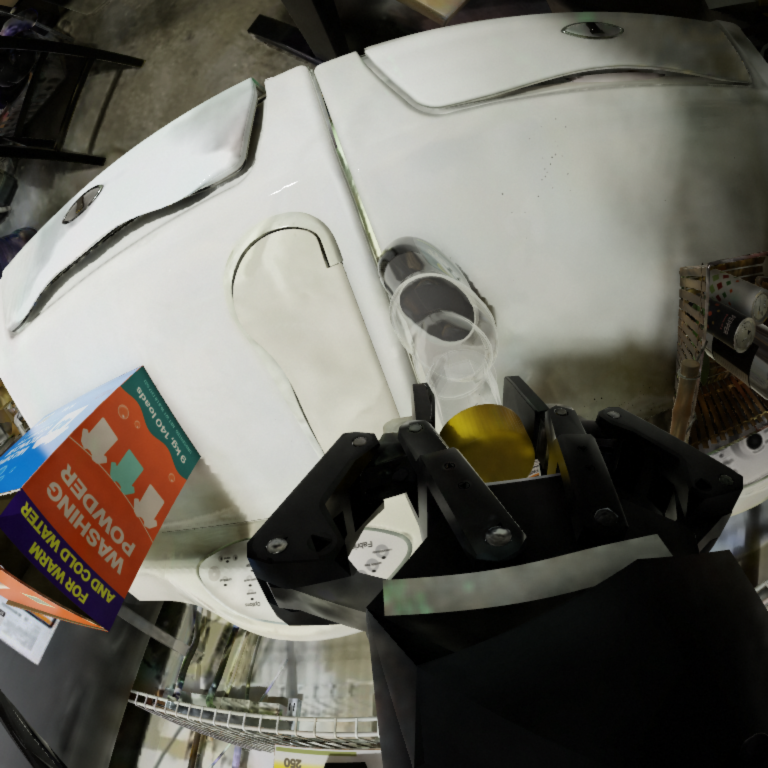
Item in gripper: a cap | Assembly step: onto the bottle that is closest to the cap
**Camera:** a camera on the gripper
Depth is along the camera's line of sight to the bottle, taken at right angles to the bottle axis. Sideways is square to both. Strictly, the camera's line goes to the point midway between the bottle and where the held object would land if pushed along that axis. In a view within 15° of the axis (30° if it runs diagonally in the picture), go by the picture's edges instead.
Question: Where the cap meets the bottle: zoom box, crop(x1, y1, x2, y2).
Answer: crop(400, 350, 570, 520)
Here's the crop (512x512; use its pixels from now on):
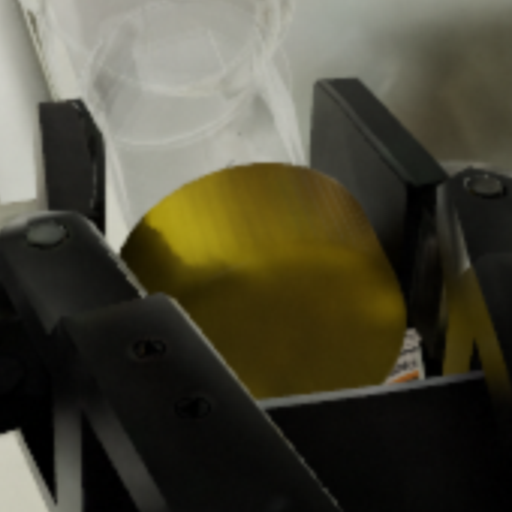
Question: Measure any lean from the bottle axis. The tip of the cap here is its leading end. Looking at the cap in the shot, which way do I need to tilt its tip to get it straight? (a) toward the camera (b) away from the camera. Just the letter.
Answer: b
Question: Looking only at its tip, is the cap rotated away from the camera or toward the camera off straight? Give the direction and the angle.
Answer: Toward the camera, 2°
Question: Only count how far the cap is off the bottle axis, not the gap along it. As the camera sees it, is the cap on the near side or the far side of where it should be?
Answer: the far side
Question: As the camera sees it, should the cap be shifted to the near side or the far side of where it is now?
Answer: the near side
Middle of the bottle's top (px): (206, 163)
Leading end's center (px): (243, 273)
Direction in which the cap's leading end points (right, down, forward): [-0.02, -0.51, 0.86]
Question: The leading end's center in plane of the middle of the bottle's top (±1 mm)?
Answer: No
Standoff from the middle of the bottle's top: 17 mm
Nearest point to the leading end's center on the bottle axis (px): (229, 236)
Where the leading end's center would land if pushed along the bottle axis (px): (219, 198)
